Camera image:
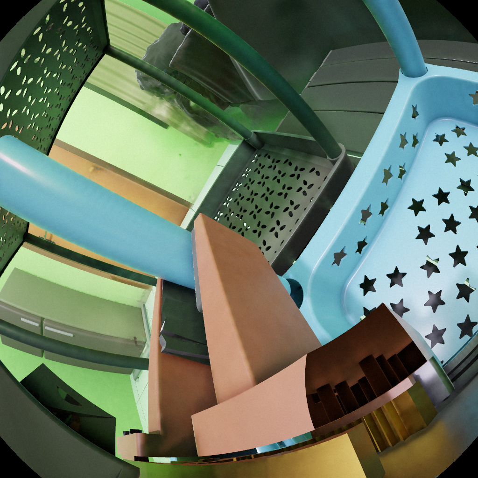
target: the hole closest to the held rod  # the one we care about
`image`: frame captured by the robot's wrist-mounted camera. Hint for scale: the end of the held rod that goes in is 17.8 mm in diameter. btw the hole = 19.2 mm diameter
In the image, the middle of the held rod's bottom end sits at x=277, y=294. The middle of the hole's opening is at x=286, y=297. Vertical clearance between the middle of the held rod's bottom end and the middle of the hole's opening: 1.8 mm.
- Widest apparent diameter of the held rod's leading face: 35 px
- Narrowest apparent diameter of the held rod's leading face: 26 px
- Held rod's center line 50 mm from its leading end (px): x=190, y=261
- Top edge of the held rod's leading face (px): x=282, y=277
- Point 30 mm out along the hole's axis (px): x=243, y=286
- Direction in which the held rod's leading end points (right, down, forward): [0.75, 0.39, 0.54]
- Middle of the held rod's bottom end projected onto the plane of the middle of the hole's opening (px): x=279, y=294

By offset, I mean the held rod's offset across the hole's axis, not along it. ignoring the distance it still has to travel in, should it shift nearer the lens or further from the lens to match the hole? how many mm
nearer the lens, 4.4 mm

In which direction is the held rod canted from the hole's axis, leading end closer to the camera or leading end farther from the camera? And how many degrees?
Closer, 3°
